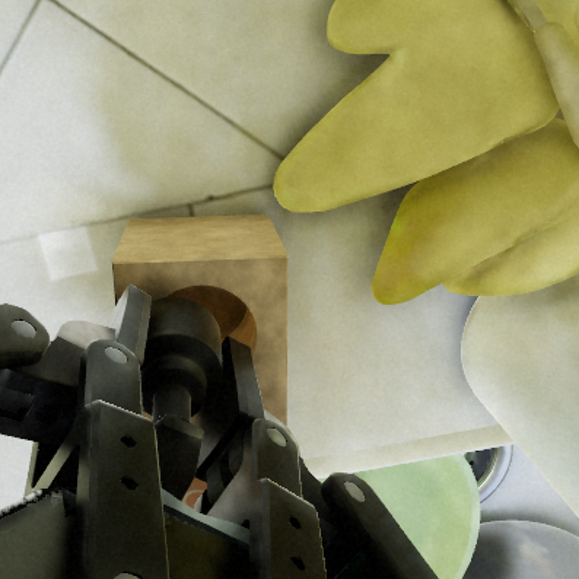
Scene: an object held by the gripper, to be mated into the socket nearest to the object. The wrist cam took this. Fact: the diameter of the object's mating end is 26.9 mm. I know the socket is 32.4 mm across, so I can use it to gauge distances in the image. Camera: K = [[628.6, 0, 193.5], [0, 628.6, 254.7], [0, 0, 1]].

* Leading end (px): x=173, y=338
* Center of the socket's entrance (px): x=201, y=337
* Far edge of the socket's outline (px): x=200, y=386
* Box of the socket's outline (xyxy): [146, 285, 257, 386]
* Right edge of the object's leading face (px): x=220, y=338
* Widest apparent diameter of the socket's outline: 112 px
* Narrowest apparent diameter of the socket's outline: 100 px
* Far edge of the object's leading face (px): x=173, y=379
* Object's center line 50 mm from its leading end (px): x=166, y=450
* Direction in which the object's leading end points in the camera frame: [0.00, -0.35, 0.94]
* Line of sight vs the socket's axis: 25°
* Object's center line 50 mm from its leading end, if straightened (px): x=167, y=438
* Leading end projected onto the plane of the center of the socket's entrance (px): x=174, y=334
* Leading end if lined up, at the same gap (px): x=201, y=340

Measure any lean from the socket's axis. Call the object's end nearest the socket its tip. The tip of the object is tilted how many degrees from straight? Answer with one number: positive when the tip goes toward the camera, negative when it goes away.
+3°

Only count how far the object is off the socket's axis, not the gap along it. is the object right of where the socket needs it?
no

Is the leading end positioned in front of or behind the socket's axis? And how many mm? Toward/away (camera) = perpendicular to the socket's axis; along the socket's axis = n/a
In front, 0.6 mm
